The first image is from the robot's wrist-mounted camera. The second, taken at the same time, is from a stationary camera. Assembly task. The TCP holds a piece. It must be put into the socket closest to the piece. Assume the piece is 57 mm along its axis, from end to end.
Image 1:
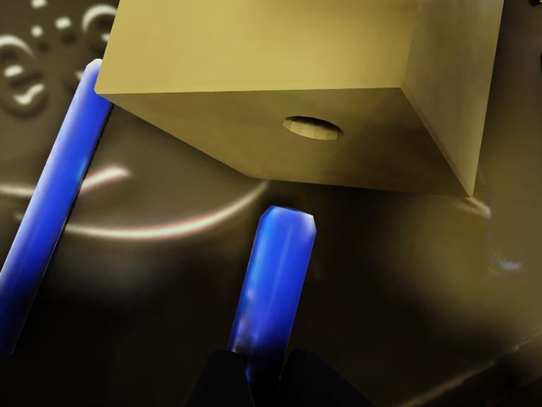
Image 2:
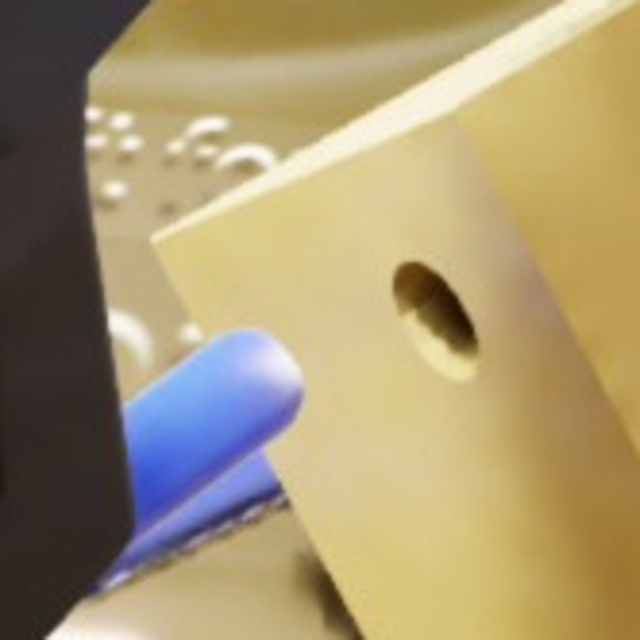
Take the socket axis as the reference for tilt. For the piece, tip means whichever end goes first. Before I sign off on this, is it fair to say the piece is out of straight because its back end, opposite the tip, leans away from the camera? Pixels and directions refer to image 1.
Yes

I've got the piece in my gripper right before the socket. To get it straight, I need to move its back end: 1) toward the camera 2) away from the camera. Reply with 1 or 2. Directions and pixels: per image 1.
1

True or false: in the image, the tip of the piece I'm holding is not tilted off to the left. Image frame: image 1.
True

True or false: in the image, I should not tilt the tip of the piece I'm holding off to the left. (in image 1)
False

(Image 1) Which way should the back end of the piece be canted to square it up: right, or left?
It should be canted right.

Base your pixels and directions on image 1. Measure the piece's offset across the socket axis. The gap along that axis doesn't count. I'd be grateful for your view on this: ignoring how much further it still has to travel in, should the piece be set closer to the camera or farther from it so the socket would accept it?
farther

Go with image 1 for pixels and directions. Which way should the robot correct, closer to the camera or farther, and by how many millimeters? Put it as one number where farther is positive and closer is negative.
+2.9 mm
